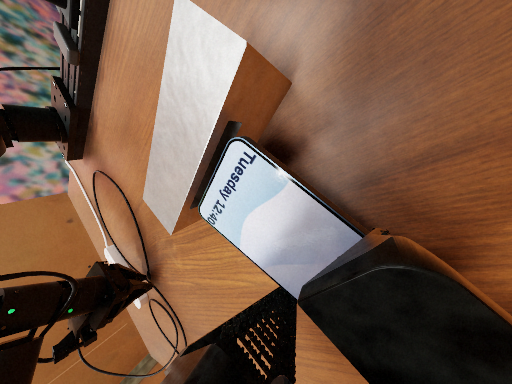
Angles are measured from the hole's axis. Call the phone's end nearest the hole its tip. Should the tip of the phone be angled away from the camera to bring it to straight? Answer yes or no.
yes
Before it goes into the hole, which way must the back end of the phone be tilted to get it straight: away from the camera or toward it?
The back end must be tilted 6° toward the camera.
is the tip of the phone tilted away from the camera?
no
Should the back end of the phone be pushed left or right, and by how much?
Left, 6°
